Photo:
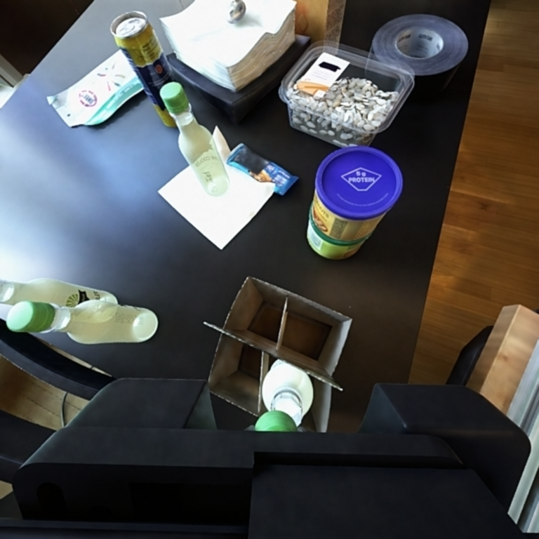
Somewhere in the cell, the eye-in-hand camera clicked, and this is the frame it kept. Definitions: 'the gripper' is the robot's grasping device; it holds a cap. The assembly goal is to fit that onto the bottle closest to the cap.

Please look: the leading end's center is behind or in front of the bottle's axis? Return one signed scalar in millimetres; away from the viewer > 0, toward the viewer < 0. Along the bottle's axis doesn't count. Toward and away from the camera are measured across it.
6

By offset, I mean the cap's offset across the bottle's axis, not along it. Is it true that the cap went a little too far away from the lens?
Yes

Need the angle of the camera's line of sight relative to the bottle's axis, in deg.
16 degrees

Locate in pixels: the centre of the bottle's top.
[286, 414]

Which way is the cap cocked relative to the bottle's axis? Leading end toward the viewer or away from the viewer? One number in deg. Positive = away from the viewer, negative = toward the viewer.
-6

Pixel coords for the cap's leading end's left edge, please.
[254, 431]

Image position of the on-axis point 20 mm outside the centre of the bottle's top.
[285, 426]

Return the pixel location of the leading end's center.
[276, 434]

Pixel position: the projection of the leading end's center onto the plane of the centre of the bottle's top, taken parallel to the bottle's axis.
[277, 423]

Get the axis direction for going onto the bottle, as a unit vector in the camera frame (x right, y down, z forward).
[0.09, 0.28, 0.95]

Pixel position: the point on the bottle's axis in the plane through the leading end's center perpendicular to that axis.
[285, 424]

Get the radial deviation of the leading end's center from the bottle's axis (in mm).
7 mm
